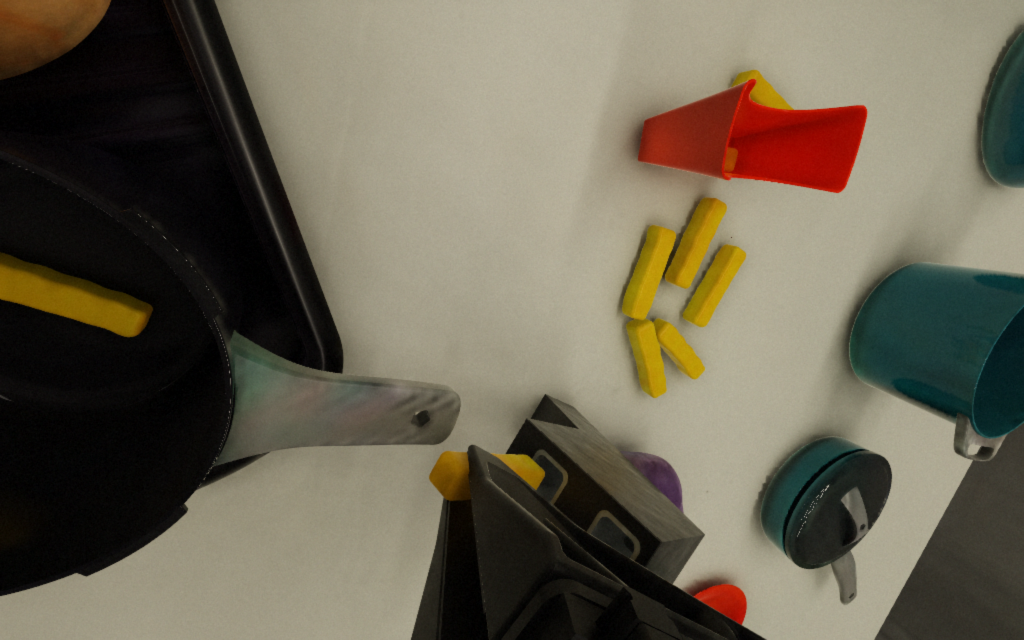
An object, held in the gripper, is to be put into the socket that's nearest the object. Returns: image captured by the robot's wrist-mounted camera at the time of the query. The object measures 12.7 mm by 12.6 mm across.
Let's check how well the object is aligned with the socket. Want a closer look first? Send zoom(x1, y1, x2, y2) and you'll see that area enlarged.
zoom(500, 450, 600, 550)
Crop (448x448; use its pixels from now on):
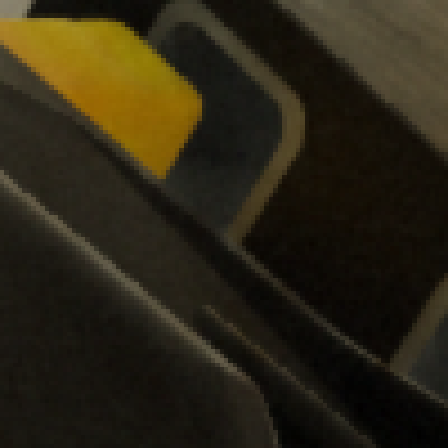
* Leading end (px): x=145, y=112
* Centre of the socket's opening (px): x=193, y=134
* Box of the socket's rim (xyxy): [97, 9, 296, 266]
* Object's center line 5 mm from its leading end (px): x=114, y=113
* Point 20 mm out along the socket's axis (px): x=54, y=127
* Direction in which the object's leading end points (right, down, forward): [0.57, 0.25, 0.78]
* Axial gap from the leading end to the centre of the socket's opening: 2.1 mm
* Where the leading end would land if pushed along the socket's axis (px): x=158, y=113

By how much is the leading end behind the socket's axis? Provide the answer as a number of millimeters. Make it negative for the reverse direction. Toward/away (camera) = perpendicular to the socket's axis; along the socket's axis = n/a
4.0

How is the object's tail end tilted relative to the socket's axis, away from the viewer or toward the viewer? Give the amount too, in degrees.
4° toward

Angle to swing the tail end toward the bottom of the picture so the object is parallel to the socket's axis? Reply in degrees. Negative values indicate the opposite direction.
-2
